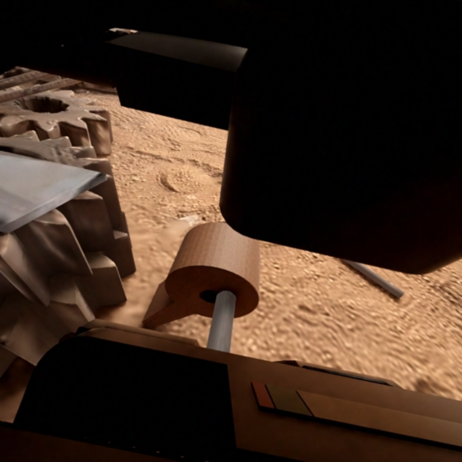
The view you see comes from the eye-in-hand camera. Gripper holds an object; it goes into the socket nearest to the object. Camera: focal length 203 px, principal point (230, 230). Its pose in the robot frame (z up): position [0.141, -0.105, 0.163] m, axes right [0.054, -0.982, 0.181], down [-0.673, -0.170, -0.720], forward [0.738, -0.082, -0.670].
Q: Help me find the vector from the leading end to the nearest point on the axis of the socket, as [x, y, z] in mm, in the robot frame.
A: [0.7, 9.6, -5.3]
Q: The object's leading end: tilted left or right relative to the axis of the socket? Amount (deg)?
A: 0°
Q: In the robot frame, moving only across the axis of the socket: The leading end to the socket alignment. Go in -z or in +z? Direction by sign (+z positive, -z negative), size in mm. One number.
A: -5.3
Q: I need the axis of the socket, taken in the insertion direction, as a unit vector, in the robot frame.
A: [1.00, -0.08, 0.00]
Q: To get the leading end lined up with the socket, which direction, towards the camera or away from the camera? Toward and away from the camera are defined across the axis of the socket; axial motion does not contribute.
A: Away
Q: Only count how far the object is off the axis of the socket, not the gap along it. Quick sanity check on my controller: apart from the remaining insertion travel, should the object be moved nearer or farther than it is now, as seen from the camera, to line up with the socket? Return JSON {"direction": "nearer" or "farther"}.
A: {"direction": "farther"}
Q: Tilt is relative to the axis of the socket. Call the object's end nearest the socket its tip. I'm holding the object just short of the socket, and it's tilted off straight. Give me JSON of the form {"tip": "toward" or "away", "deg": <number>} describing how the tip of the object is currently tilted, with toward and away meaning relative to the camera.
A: {"tip": "away", "deg": 8}
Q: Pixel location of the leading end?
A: (226, 297)
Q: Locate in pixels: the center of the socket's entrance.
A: (211, 296)
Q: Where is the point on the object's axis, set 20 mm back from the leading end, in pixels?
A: (221, 325)
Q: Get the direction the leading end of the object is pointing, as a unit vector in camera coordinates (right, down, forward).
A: [0.11, -0.55, 0.83]
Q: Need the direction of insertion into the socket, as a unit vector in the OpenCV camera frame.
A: [0.13, -0.66, 0.74]
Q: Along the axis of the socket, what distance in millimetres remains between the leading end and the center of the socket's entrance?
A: 1.0 mm
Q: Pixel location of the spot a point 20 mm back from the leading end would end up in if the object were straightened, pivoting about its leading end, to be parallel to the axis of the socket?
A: (221, 328)
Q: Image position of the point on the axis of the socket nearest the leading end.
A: (210, 298)
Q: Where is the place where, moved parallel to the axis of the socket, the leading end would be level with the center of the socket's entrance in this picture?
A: (226, 295)
